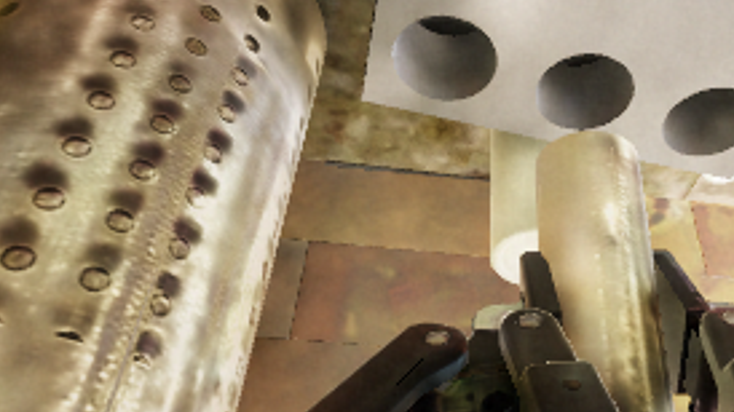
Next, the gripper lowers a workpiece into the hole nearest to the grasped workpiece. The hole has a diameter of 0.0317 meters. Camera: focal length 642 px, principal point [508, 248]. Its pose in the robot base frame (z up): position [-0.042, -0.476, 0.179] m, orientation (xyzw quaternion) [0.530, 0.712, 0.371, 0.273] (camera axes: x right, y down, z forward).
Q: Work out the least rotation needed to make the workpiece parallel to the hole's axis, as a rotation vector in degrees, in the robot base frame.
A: [2, -4, 0]
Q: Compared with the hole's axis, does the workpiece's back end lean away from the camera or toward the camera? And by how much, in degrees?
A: 4 degrees away
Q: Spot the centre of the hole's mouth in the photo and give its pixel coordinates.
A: [584, 94]
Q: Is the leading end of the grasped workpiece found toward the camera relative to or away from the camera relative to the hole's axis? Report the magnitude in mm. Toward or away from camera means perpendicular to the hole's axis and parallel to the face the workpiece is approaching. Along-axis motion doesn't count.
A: 2 mm toward
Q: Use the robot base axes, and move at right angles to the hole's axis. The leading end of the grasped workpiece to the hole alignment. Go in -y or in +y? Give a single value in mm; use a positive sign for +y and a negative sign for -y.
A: +3
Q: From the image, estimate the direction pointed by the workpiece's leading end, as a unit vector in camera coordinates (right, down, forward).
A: [-0.01, -0.86, 0.51]
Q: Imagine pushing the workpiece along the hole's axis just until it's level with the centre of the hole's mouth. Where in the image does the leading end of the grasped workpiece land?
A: [578, 89]
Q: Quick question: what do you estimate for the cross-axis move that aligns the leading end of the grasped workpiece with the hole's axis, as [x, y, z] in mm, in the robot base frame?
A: [1.2, 2.5, 0.0]
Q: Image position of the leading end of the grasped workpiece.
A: [585, 163]
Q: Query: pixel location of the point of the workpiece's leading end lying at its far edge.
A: [589, 192]
